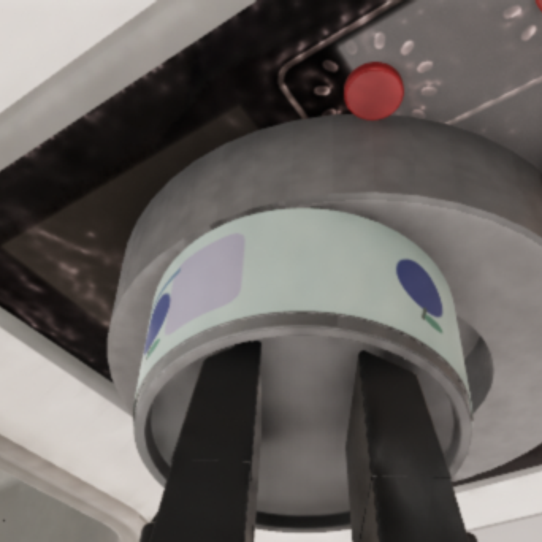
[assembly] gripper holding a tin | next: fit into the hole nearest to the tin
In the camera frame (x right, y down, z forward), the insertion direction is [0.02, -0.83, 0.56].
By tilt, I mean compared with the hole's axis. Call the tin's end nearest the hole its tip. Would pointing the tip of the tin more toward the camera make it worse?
No

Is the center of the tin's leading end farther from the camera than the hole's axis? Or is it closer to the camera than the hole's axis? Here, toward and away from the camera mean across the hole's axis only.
Closer

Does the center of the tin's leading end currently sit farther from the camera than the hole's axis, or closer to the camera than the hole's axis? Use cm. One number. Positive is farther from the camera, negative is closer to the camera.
-2.58

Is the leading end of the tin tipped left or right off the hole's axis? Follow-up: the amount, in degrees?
1° left

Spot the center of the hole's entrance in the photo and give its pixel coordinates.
[352, 384]

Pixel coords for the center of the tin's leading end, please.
[303, 334]

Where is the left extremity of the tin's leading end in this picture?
[153, 336]

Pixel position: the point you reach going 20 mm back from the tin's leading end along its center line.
[302, 406]

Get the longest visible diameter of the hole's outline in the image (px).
278

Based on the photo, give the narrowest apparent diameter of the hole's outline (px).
163

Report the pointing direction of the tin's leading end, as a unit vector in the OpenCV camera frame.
[0.01, -0.76, 0.64]

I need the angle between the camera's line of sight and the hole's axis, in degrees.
54

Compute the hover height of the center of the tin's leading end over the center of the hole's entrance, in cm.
0.52

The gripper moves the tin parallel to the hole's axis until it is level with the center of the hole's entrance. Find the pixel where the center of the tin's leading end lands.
[303, 315]

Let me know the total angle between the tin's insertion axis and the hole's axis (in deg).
6
